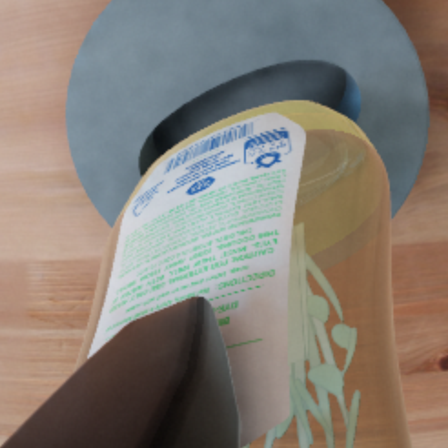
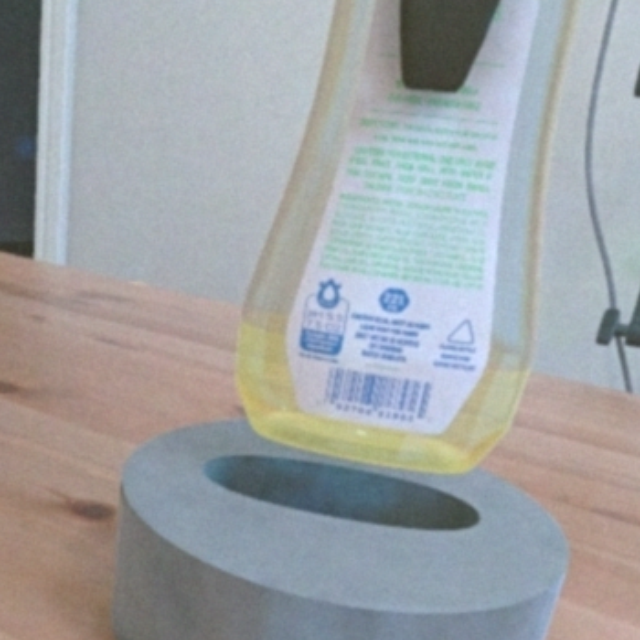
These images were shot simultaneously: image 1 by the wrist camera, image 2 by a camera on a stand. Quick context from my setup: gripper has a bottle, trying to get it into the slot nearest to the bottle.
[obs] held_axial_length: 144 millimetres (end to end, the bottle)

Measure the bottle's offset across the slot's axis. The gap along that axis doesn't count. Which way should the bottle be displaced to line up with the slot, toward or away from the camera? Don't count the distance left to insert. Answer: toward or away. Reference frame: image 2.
toward
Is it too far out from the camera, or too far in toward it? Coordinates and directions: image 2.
Too far out from the camera, 5.7 mm.
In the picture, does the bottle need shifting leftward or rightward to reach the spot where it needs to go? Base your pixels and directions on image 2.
It needs shifting leftward.
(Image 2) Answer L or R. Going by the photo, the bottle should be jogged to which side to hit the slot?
L
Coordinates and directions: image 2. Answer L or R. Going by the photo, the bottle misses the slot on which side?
R
